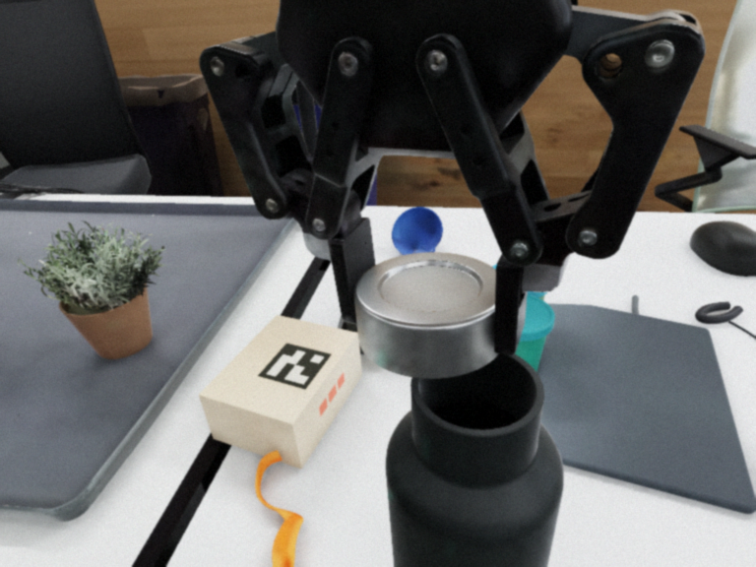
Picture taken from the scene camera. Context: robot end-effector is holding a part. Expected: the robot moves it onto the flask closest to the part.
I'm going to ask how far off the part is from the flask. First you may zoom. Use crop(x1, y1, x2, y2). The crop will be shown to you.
crop(300, 190, 660, 550)
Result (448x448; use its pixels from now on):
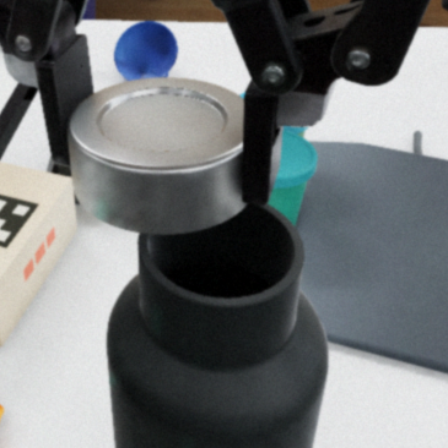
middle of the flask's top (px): (219, 241)
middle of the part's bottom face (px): (162, 177)
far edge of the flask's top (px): (217, 189)
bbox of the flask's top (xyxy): [137, 189, 304, 306]
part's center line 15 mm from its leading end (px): (162, 136)
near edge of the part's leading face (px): (157, 236)
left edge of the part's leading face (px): (73, 175)
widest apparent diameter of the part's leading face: 183 px
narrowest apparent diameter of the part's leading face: 104 px
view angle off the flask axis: 47°
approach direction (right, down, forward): [0.06, 0.84, 0.53]
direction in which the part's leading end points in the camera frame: [0.07, 0.87, 0.48]
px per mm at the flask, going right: 3.4
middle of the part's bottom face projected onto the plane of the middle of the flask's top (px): (163, 205)

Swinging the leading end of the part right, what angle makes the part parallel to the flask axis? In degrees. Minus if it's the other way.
-1

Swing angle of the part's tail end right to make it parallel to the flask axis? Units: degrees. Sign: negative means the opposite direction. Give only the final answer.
1

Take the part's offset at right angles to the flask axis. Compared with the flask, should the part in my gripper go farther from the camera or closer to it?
It should go closer to the camera.

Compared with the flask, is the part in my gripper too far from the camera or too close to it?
It's too far from the camera.

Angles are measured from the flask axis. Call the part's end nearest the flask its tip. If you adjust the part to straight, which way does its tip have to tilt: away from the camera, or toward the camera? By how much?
Away from the camera, 4 degrees

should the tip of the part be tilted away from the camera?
yes
